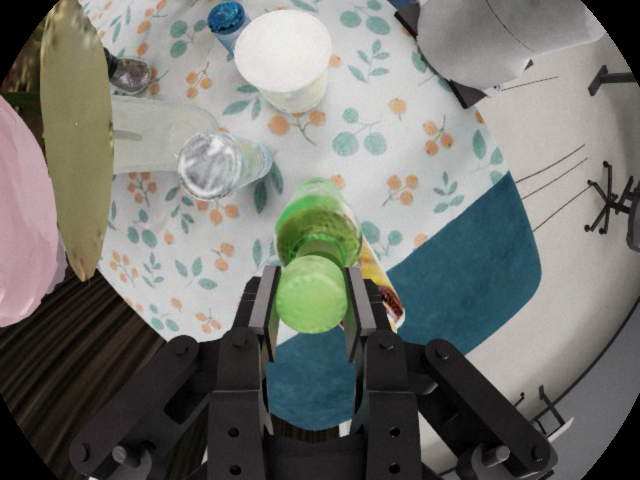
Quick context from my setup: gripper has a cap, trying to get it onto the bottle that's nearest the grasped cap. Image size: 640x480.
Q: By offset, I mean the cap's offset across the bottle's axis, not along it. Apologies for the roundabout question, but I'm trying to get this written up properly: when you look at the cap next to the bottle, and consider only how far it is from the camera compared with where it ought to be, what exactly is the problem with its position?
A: It's too close to the camera
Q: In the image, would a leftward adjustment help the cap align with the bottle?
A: No
